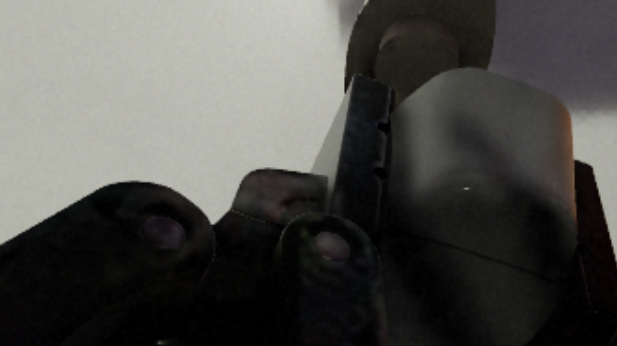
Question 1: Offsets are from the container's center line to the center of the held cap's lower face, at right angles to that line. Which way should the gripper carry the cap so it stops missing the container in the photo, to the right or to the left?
It should carry it to the left.
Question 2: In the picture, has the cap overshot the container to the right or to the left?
It has overshot to the right.
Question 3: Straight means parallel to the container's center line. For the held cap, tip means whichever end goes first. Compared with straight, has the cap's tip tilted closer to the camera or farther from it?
Closer to the camera.
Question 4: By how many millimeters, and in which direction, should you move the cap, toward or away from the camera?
0.7 mm toward the camera
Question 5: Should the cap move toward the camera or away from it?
toward
